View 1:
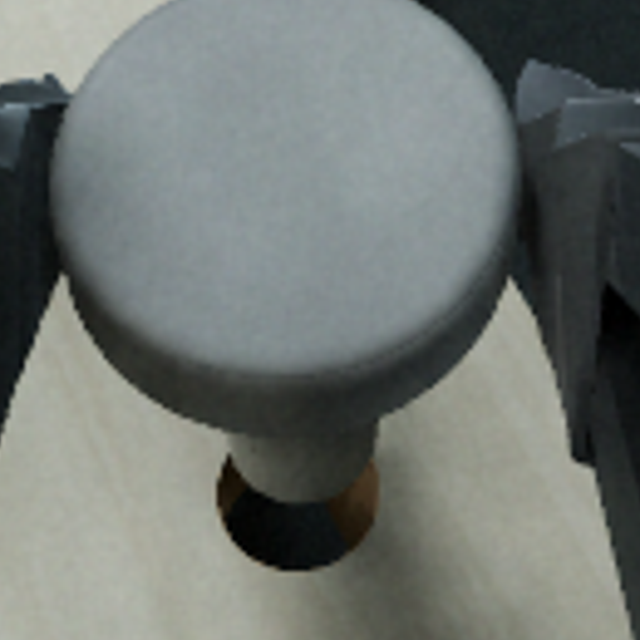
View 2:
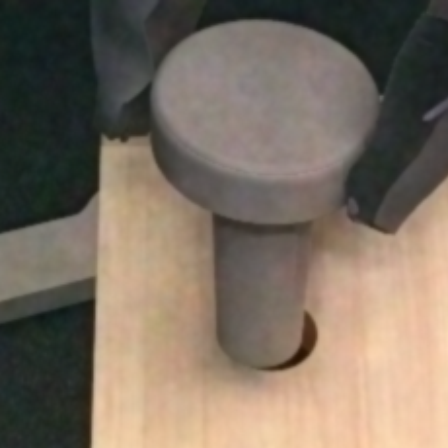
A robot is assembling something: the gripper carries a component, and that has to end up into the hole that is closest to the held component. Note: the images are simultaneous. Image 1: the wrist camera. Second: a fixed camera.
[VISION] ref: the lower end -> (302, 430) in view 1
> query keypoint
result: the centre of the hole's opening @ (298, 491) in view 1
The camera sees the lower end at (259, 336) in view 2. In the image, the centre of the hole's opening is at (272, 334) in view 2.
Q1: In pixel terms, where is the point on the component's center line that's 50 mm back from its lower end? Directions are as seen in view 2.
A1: (266, 117)
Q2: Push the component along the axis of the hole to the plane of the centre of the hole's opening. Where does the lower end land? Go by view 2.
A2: (260, 351)
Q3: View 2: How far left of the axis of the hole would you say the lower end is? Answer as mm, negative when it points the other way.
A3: 2.2
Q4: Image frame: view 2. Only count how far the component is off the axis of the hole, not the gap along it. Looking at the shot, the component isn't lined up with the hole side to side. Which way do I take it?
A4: Right
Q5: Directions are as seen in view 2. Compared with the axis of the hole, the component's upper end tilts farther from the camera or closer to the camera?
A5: farther
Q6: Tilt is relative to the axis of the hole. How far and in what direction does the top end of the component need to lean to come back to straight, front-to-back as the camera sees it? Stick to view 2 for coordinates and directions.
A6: 4° toward the camera
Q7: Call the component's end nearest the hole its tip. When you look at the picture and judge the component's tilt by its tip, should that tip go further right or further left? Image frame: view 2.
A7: The tip should go further right.
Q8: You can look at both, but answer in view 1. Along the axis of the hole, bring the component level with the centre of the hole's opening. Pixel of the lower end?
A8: (302, 450)
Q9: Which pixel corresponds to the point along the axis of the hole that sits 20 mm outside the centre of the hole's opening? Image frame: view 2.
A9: (267, 262)
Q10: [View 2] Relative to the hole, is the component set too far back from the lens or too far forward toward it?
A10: Too far forward toward the lens, 3.6 mm.
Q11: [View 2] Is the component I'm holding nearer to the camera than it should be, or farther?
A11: It's nearer than it should be.
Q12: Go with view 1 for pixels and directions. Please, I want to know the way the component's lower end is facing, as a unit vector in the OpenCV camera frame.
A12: [-0.05, 0.58, 0.81]
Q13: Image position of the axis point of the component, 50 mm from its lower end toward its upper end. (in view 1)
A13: (289, 188)
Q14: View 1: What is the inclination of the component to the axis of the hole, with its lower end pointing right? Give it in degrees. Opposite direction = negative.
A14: 1
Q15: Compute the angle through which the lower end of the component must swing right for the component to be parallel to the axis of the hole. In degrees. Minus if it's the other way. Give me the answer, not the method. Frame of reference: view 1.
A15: -1
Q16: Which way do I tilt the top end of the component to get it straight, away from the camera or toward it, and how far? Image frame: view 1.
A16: Away from the camera, 5 degrees
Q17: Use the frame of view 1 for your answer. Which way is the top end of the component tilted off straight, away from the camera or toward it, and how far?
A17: Toward the camera, 5 degrees
